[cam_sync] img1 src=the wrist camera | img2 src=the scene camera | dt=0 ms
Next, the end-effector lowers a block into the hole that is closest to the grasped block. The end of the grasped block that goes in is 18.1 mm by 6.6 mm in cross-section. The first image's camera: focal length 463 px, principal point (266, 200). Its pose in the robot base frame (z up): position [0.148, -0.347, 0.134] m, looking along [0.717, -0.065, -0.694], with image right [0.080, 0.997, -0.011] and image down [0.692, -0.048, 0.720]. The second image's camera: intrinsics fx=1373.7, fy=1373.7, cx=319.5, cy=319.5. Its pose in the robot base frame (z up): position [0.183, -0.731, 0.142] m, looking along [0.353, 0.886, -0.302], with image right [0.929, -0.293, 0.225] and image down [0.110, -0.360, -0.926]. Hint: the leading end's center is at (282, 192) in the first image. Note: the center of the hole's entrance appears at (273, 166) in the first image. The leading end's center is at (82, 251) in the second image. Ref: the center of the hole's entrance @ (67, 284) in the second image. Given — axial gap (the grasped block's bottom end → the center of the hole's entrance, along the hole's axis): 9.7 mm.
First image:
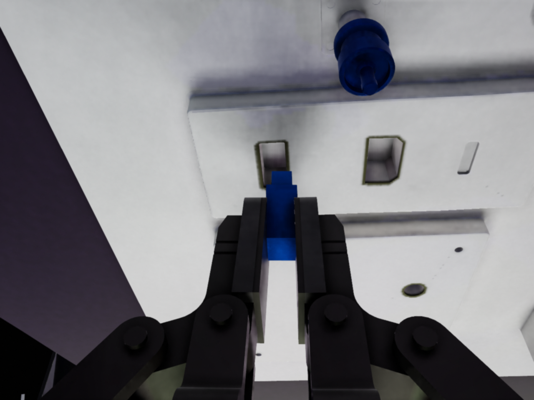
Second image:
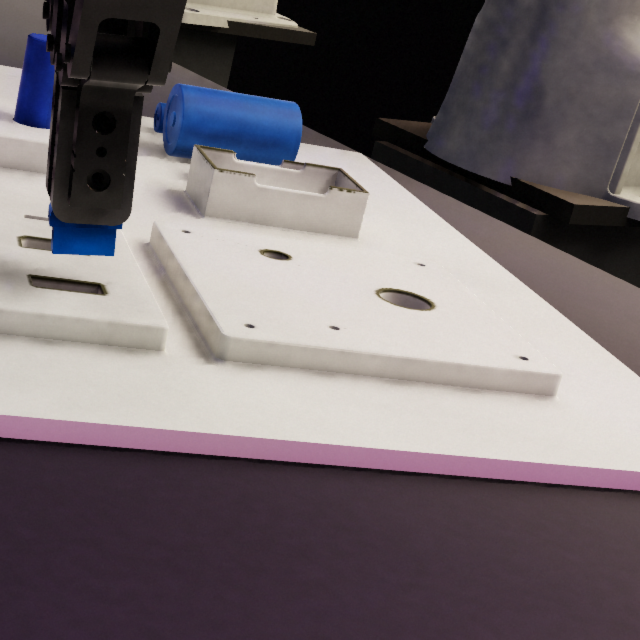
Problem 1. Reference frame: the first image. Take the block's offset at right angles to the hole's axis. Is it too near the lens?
No
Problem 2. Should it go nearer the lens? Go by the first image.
Yes
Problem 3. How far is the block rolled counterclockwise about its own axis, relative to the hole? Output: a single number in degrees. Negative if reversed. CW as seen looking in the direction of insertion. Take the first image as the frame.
-1
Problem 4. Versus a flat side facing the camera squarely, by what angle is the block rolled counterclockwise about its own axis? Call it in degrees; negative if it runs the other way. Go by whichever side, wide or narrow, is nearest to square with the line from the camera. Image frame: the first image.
+2
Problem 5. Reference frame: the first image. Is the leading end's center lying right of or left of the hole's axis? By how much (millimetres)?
right, 3.0 mm
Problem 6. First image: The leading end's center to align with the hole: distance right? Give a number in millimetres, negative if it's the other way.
-3.0
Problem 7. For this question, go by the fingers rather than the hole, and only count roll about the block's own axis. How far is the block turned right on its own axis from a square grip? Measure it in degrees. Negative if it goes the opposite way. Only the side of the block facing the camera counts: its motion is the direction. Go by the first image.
-1
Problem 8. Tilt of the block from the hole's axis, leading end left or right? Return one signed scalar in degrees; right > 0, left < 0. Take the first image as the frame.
+1
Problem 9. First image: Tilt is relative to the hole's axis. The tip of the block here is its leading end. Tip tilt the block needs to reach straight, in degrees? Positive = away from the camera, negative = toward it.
-6°
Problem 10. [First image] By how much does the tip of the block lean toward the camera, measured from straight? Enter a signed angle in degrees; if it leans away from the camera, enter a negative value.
-6°
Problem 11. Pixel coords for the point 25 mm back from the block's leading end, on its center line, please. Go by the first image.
(283, 247)
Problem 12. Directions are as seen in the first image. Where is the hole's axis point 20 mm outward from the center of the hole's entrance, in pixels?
(273, 209)
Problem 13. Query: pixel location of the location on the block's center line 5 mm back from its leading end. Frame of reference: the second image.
(83, 235)
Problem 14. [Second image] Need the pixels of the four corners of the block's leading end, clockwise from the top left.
(49, 246), (111, 249), (114, 256), (52, 253)
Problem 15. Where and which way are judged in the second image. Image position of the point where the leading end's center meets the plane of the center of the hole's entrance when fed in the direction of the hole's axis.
(76, 282)
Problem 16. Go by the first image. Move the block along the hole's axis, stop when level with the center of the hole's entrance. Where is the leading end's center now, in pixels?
(282, 172)
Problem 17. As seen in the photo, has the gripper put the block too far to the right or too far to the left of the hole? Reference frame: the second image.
It has put it too far to the right.
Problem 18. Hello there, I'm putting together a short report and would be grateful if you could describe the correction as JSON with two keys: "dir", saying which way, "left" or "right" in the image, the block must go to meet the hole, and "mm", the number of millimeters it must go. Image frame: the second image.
{"dir": "left", "mm": 2.5}
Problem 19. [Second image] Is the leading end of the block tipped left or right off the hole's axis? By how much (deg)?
right, 5°
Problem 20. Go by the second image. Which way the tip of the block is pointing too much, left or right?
It points too much to the right.
